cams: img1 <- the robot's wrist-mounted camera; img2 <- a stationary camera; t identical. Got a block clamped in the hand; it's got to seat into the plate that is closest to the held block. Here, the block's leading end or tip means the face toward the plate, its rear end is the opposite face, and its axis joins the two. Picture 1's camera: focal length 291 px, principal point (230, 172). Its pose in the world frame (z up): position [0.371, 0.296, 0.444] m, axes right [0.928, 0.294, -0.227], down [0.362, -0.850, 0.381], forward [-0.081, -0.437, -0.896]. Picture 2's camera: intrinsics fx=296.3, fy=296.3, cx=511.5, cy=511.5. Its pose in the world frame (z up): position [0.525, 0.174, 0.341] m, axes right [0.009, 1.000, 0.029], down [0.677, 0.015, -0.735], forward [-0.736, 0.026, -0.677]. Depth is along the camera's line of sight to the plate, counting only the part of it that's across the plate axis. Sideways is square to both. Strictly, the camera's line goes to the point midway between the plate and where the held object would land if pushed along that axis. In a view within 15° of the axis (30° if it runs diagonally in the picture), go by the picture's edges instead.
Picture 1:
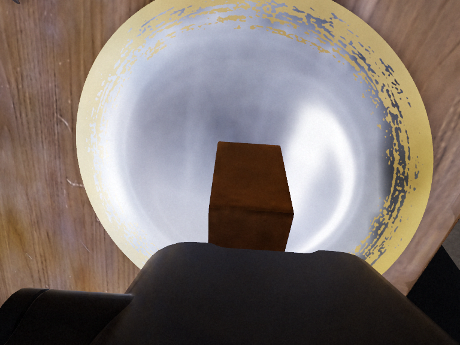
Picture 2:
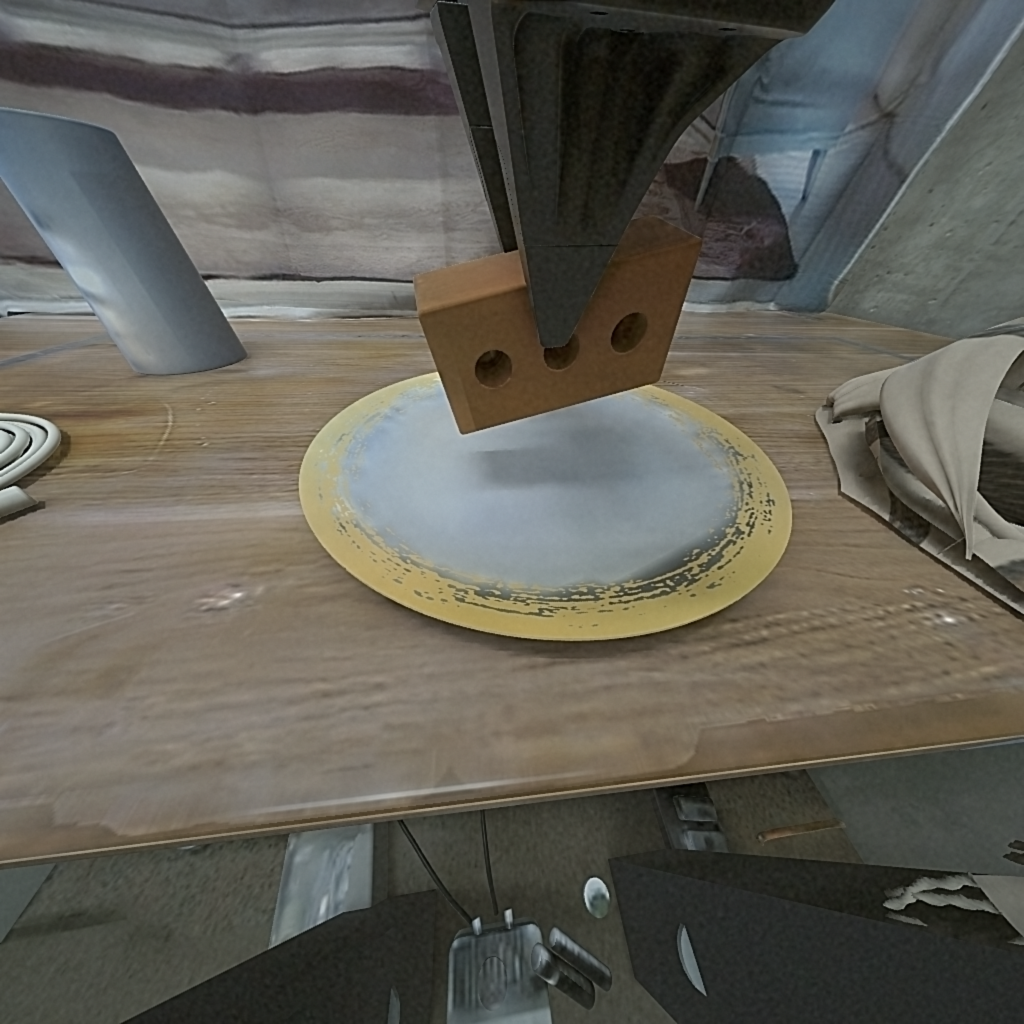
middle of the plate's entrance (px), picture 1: (231, 184)
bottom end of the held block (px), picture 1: (241, 209)
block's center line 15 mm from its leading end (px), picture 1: (241, 226)
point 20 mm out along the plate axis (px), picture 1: (225, 197)
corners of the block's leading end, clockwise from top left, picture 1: (217, 140), (280, 144), (259, 260), (213, 257)
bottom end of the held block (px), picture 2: (550, 389)
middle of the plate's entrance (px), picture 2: (539, 430)
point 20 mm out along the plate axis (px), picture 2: (542, 398)
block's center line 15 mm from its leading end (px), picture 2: (549, 361)
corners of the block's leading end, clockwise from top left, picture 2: (452, 395), (627, 348), (659, 382), (461, 436)
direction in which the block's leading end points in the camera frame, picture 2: [0.13, 0.54, 0.83]
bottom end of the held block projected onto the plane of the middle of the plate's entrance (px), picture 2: (544, 441)
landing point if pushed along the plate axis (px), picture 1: (249, 189)
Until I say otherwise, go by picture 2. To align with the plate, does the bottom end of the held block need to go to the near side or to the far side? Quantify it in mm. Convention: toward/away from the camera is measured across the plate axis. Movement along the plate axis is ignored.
13 mm to the far side
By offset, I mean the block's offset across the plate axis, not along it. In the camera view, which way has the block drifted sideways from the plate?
To the right
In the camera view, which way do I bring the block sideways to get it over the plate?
To the left
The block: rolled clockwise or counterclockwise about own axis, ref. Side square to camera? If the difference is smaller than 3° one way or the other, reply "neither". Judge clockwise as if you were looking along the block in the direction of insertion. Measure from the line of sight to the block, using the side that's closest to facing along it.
counterclockwise
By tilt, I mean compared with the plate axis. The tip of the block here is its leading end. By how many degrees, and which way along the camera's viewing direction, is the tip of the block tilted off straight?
15° away from the camera
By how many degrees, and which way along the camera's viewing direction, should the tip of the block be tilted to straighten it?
15° toward the camera
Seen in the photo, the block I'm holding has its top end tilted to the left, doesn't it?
Yes
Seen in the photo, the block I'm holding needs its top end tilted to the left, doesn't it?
No
